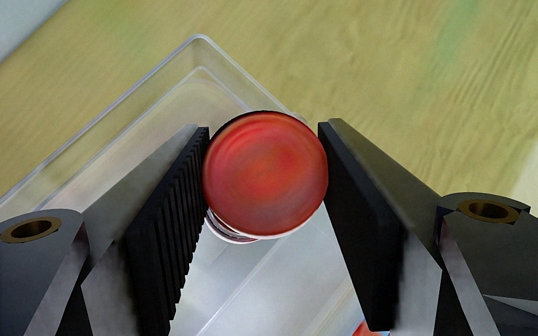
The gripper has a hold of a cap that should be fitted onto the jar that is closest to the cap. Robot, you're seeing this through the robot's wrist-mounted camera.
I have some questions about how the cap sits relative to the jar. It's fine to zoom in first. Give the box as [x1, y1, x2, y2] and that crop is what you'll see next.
[170, 90, 360, 280]
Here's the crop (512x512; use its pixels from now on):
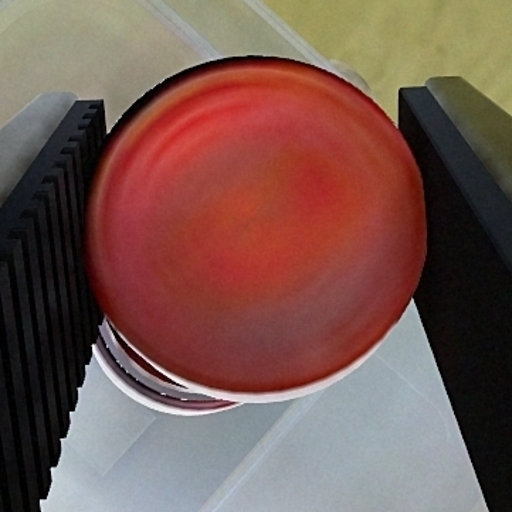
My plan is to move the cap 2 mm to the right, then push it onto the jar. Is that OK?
Not yet. That move goes the wrong way. Tilt the cap's top 10° to the right, pivoting on its bottom. Move the cap 2 mm to the left. Then slide it straight on.
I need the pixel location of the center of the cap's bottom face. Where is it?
[256, 241]
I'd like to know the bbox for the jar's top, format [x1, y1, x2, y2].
[100, 180, 311, 390]
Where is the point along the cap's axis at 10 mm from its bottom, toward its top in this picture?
[253, 220]
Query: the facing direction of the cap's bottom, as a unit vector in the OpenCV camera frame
[0.01, 0.23, 0.97]
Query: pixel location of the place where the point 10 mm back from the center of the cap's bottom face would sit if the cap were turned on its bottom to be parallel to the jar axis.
[271, 221]
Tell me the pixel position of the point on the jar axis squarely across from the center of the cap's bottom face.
[233, 243]
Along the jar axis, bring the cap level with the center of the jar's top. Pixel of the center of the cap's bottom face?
[226, 281]
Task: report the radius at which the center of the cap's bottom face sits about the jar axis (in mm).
2
